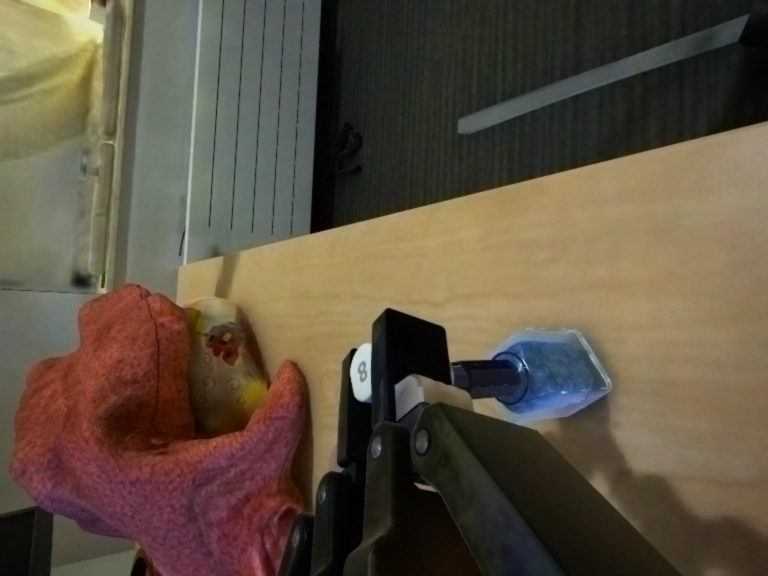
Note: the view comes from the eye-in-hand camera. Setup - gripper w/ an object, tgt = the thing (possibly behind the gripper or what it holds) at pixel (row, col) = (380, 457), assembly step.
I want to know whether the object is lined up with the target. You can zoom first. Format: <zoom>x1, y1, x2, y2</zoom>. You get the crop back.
<zoom>330, 300, 500, 470</zoom>
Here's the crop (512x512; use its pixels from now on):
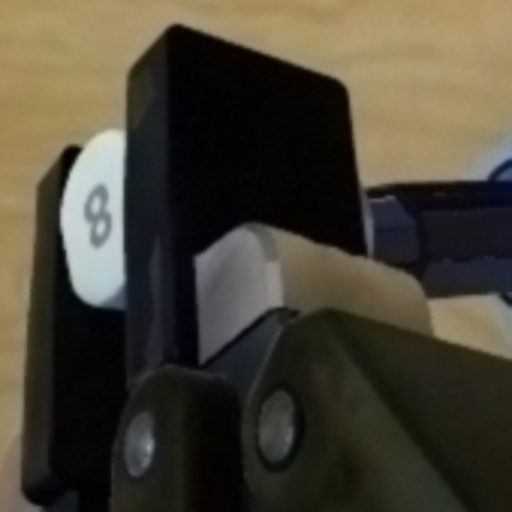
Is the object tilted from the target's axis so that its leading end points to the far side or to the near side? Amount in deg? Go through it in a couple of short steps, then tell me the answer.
If it were straight, the object would be seen about 48° from end-on
It's seen about 52° from end-on
Its tail end leans 52 - 48 = 4° to the far side, so its leading end points to the near side
=> 4° to the near side
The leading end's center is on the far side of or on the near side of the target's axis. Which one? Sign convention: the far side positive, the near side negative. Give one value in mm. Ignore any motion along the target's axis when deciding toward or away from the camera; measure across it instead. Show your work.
Leading end at (320, 239), target at (384, 243)
Gap along the axis ≈ 7.9 mm
Pushed straight on, it lands at (374, 236)
Its miss has a component of 9.8 px to the far side
Scale that way ≈ 6.34 px/mm
Offset = 9.8 / 6.34 = 1.5 mm
=> 1.5
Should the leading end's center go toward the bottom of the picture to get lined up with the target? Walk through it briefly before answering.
Leading end at (320, 239), target at (384, 243)
Gap along the axis ≈ 7.9 mm
Pushed straight on, it lands at (374, 236)
Its miss has a component of 7.9 px toward the top of the picture
Scale that way ≈ 9.25 px/mm
Offset = 7.9 / 9.25 = 0.9 mm
=> yes
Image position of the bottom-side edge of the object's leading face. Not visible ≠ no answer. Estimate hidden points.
(319, 324)
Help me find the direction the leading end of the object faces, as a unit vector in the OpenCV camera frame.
[0.85, 0.18, 0.50]
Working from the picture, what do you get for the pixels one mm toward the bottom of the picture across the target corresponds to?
9.3
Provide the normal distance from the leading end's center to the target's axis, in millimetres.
1.8
